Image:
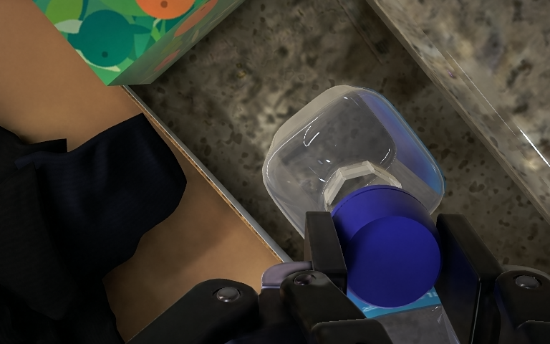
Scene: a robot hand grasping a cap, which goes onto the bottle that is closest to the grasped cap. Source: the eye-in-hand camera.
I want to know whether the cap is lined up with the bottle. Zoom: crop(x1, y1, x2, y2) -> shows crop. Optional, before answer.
crop(280, 130, 470, 320)
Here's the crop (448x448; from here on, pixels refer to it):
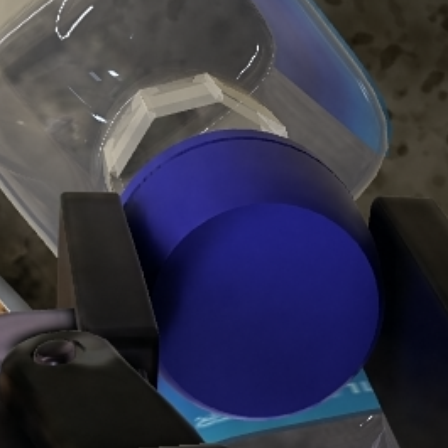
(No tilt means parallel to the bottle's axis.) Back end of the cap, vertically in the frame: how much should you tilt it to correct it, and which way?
3°, up
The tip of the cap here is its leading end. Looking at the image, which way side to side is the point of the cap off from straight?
Left
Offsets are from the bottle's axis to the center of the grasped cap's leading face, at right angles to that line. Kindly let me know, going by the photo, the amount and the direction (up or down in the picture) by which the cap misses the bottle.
Down, 4 mm
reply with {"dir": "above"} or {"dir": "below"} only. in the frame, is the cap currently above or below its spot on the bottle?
{"dir": "below"}
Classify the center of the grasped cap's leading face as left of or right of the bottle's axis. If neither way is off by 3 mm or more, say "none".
none
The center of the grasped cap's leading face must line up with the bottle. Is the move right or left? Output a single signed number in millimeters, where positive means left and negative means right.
1
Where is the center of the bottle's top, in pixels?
(206, 186)
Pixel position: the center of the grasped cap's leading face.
(231, 249)
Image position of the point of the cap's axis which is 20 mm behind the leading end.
(261, 307)
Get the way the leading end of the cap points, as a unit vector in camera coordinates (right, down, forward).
[0.00, -0.22, 0.98]
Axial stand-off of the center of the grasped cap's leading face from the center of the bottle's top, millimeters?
Can't tell exactly from nearly end-on: roughly 13 to 33 mm. A look from the side would settle it.
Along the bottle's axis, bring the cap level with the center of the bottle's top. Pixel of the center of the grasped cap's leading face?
(215, 218)
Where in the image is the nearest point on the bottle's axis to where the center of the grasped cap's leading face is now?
(221, 215)
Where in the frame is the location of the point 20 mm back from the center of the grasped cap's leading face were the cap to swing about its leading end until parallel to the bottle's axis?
(255, 297)
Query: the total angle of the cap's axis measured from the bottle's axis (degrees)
4 deg
